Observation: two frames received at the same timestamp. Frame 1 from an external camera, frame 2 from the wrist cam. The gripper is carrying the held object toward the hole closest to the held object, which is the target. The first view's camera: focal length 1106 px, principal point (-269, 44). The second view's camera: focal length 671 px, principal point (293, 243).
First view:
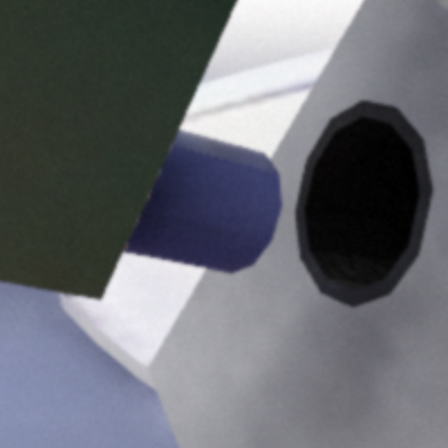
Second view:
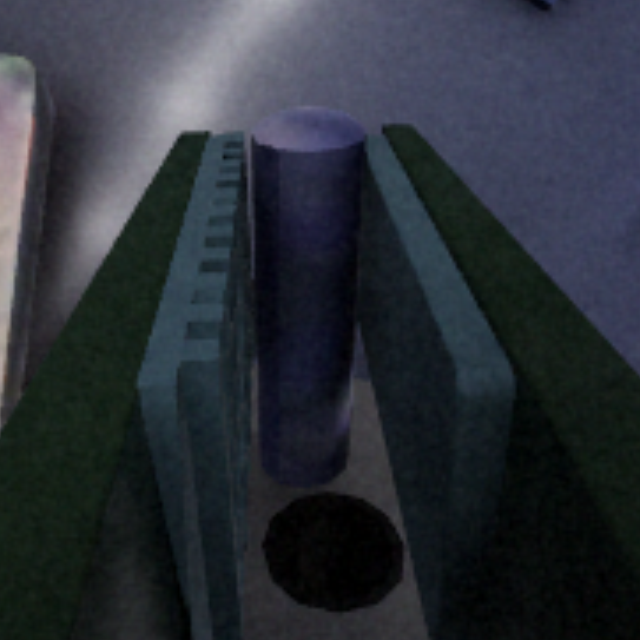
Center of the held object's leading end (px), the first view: (248, 212)
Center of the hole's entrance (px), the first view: (357, 203)
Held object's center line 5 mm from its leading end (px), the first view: (203, 202)
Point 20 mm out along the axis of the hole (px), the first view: (177, 177)
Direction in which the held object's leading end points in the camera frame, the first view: [0.96, 0.22, 0.16]
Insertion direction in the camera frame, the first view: [0.98, 0.15, 0.11]
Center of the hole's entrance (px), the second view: (333, 545)
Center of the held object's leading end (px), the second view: (304, 458)
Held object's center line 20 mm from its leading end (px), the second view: (304, 332)
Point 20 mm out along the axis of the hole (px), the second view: (340, 426)
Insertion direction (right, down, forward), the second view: [-0.02, 0.94, 0.35]
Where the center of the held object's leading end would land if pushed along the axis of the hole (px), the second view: (301, 541)
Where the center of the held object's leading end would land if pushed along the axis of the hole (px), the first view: (381, 230)
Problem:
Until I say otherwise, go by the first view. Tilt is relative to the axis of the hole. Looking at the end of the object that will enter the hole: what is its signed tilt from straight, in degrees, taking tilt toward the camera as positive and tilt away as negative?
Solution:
-3°
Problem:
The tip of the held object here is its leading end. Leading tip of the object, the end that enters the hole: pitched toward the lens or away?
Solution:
Away
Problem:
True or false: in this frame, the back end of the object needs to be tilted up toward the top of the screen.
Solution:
False
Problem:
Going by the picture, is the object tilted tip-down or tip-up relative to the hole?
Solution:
tip-down
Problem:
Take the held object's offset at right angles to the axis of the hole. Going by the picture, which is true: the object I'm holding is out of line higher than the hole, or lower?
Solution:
lower
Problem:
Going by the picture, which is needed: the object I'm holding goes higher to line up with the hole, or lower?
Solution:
higher
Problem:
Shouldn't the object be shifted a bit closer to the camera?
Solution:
No
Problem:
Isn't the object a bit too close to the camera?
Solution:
Yes
